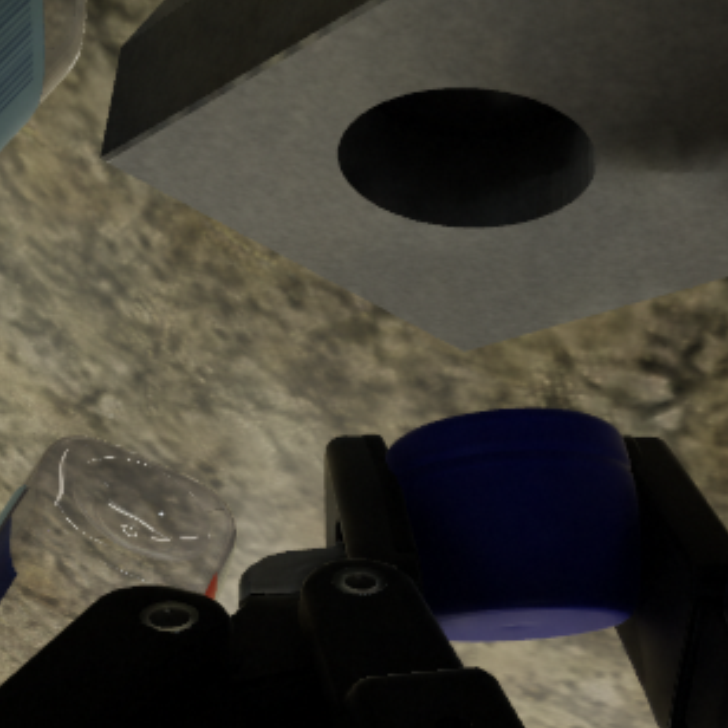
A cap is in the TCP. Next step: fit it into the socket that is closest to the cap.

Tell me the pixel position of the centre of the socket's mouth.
[465, 164]
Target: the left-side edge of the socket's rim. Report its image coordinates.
[337, 159]
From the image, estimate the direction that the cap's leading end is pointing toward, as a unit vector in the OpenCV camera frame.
[-0.04, -0.95, 0.30]
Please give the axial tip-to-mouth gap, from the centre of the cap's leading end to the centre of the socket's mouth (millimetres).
31.5 mm
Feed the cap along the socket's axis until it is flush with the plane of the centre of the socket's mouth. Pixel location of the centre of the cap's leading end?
[514, 222]
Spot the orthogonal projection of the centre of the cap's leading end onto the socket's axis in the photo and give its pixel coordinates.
[446, 397]
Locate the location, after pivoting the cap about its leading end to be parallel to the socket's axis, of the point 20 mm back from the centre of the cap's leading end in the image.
[491, 597]
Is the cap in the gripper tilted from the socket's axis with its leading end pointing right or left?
Left
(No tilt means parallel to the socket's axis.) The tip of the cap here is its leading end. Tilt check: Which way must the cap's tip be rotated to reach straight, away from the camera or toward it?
The tip must be rotated 3° away from the camera.
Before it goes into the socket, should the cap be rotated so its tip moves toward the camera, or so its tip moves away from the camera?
It should be rotated so its tip moves away from the camera.
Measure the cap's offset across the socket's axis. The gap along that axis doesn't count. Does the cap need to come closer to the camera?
Yes.
